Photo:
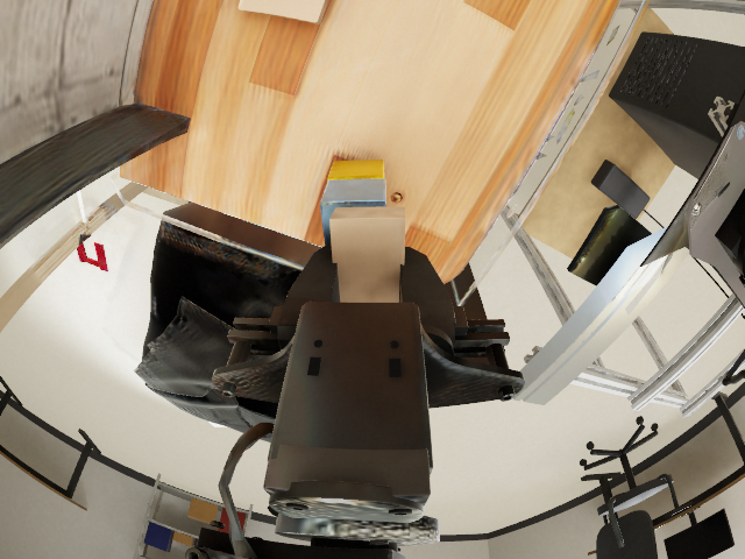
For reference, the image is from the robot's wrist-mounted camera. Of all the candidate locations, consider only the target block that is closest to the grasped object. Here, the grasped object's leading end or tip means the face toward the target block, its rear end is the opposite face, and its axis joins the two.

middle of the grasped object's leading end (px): (371, 269)
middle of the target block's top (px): (356, 260)
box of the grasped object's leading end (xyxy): [335, 206, 405, 323]
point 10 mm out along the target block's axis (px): (354, 272)
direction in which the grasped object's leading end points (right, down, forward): [0.04, -0.50, 0.87]
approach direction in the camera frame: [0.03, -0.61, 0.79]
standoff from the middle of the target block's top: 7 mm
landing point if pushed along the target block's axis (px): (372, 261)
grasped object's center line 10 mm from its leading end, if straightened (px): (370, 283)
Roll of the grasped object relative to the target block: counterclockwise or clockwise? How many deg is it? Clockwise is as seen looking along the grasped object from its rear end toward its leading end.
1° clockwise
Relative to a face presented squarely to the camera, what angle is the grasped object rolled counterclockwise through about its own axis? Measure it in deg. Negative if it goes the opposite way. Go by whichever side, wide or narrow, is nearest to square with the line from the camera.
5
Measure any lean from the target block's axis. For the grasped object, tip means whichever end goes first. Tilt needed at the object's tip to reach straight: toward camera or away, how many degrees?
Toward, 8°
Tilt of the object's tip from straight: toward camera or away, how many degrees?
Away, 8°
